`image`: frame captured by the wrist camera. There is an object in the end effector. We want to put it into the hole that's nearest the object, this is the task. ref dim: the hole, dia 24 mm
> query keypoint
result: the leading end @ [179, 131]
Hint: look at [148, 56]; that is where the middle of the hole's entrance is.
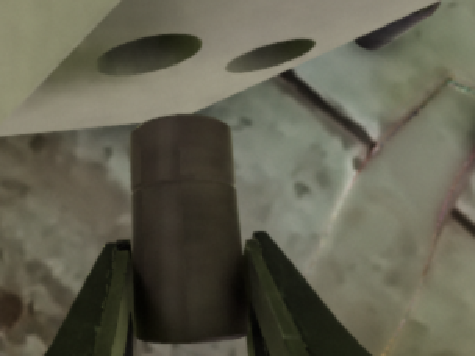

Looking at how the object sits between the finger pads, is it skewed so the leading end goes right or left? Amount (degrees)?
0°
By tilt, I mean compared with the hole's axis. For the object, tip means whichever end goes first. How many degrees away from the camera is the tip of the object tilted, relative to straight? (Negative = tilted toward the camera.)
13°
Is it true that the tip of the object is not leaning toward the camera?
Yes
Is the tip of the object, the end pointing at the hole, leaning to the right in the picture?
Yes
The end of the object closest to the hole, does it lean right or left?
It leans right.
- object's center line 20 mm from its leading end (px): [185, 222]
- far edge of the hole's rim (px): [152, 71]
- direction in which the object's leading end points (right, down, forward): [-0.04, -0.97, 0.25]
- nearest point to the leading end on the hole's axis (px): [165, 135]
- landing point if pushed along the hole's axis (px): [162, 53]
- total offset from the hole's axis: 3 mm
